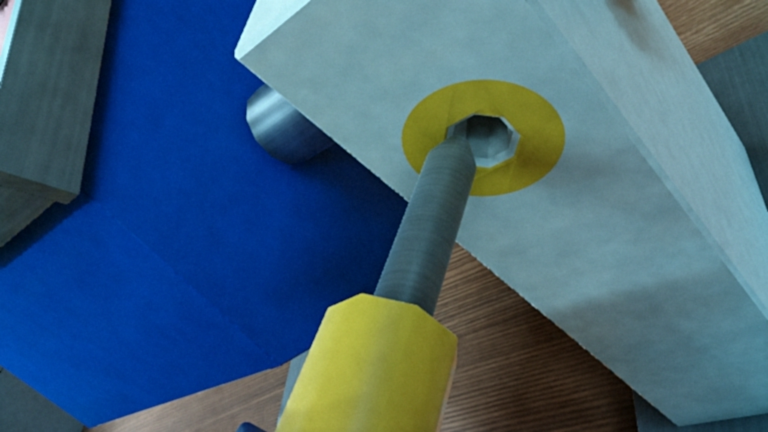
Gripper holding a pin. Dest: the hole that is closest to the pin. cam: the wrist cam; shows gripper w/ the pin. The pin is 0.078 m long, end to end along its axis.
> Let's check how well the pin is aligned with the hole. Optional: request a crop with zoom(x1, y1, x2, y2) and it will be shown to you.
zoom(340, 80, 570, 310)
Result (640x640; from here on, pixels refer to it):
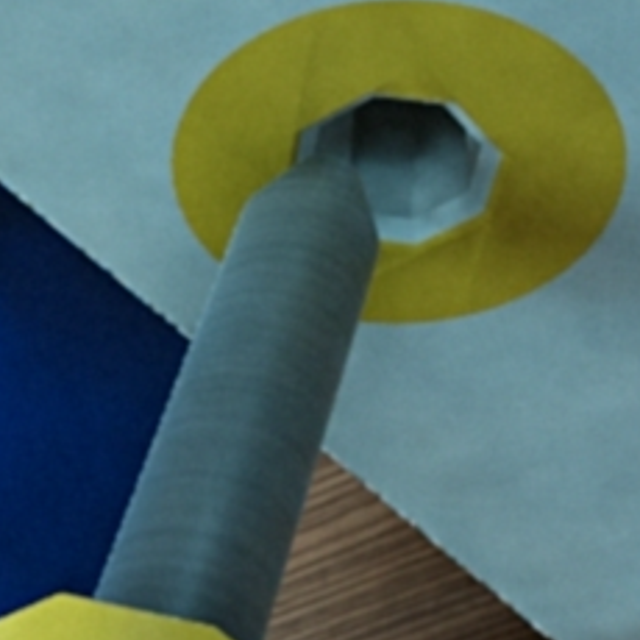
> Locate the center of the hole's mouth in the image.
(393, 177)
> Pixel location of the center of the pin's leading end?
(328, 178)
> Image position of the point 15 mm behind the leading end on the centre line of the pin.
(265, 365)
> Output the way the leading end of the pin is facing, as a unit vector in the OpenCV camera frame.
[0.30, -0.72, 0.63]
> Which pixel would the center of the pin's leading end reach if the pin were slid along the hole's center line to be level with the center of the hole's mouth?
(329, 165)
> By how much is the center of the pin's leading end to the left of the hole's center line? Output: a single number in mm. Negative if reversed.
+3.7
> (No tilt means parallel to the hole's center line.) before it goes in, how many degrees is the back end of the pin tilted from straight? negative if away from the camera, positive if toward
+3°
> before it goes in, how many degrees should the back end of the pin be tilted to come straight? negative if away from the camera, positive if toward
-3°
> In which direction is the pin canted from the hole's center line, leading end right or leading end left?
right
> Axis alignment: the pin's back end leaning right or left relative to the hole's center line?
left
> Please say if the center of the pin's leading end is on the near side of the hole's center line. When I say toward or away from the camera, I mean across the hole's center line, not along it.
yes
